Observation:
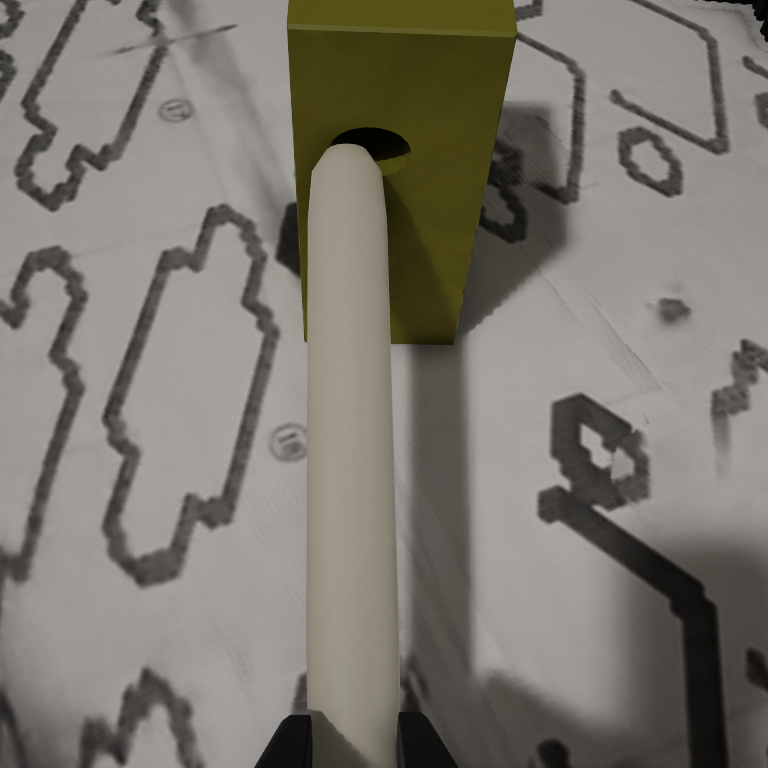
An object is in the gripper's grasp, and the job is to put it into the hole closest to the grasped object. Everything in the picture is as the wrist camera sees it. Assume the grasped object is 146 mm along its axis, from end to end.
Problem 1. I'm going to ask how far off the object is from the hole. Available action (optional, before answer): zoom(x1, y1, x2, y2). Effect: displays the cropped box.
zoom(130, 30, 510, 410)
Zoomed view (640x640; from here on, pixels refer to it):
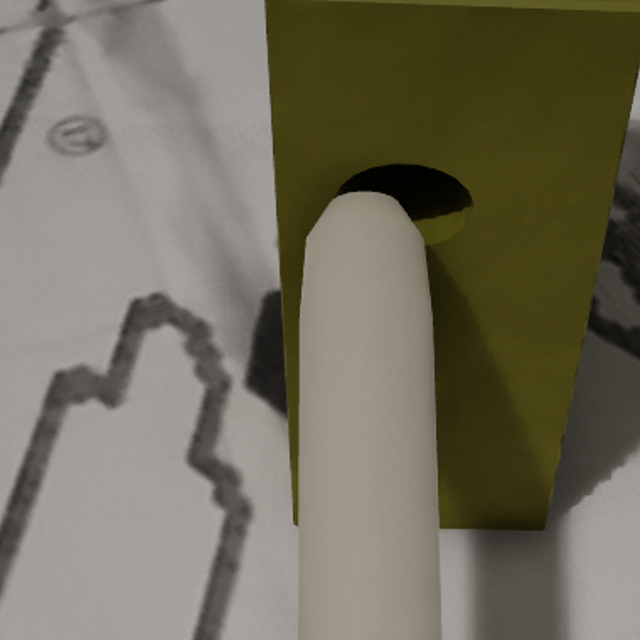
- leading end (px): (364, 207)
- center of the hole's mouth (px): (403, 207)
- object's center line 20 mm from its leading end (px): (367, 389)
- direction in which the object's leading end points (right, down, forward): [-0.03, -0.92, 0.38]
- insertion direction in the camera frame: [-0.01, -0.85, 0.52]
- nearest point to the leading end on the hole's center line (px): (403, 221)
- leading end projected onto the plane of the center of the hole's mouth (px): (365, 193)
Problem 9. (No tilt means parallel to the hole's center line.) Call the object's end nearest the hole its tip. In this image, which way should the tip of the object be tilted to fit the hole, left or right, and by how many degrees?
Right, 2 degrees
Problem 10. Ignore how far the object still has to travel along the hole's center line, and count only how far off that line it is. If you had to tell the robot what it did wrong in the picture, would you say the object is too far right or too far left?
I'd say it's too far left.
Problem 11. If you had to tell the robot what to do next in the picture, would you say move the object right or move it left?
I'd say move it right.
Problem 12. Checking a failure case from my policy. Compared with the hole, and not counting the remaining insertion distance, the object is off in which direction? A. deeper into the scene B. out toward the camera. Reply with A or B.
B
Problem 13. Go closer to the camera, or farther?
Farther.
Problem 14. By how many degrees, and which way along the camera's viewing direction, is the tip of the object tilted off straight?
9° toward the camera
